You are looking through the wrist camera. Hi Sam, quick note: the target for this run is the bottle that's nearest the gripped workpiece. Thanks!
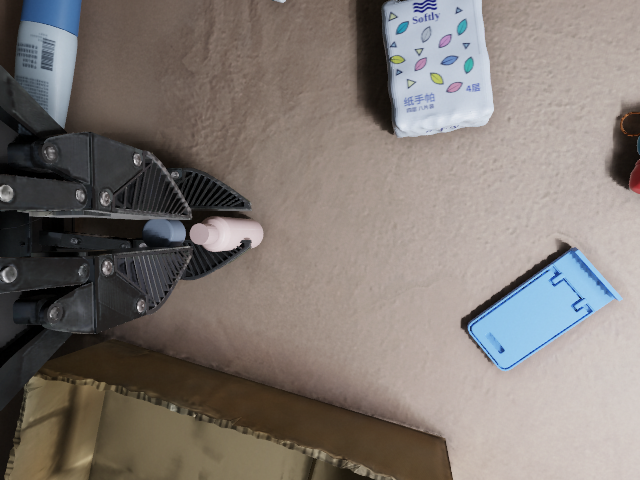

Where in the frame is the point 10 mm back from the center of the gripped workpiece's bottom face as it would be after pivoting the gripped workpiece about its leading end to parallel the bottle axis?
(159, 233)
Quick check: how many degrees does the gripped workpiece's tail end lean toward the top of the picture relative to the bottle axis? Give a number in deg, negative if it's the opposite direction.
0
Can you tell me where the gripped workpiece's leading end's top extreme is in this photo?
(171, 217)
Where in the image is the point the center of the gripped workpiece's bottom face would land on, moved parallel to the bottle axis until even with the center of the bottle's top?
(195, 233)
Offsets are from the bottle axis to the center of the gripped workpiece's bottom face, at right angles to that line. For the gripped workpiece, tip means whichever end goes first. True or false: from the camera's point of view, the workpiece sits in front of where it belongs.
False
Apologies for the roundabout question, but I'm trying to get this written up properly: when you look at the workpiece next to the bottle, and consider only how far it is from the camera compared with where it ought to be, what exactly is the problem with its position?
It's too far from the camera
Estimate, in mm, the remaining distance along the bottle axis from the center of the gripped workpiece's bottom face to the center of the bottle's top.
21.7 mm
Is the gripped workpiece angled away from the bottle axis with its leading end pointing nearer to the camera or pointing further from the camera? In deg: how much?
9° further
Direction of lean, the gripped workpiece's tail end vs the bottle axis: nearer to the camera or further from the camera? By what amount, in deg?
9° nearer
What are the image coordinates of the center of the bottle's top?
(199, 234)
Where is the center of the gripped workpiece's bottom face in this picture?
(171, 233)
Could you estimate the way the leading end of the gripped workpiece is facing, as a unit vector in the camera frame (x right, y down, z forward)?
[0.08, -0.02, 1.00]
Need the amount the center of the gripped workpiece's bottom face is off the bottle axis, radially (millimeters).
2.5
